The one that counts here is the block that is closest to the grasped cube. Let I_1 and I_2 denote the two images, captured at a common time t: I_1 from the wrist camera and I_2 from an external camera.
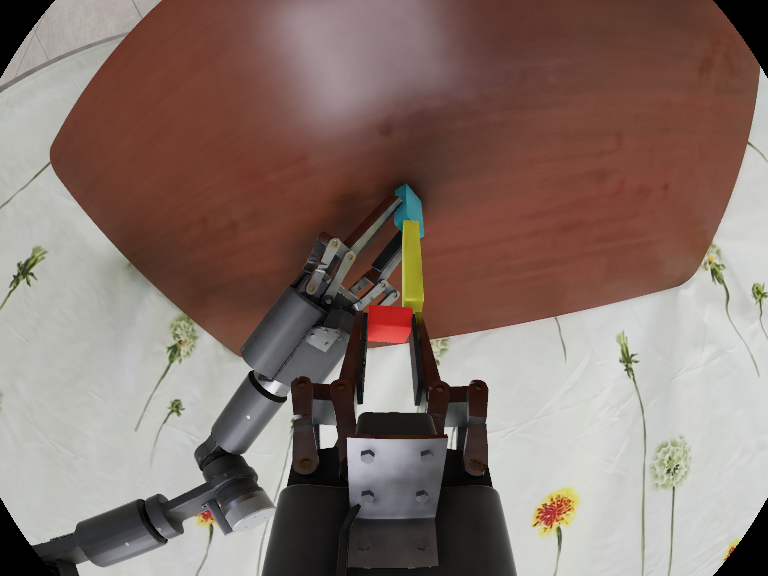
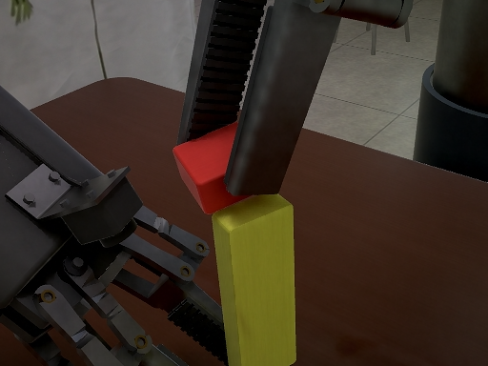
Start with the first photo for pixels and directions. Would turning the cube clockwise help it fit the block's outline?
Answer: No.
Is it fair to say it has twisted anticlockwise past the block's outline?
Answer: No
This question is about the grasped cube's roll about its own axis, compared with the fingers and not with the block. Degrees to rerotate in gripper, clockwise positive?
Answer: -7°
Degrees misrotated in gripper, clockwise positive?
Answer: +7°
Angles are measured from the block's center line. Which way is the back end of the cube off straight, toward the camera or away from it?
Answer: Away from the camera, by 9°.
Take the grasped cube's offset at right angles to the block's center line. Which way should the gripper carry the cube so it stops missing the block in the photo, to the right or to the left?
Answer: It should carry it to the right.
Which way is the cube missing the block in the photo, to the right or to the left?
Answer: It's missing it to the left.
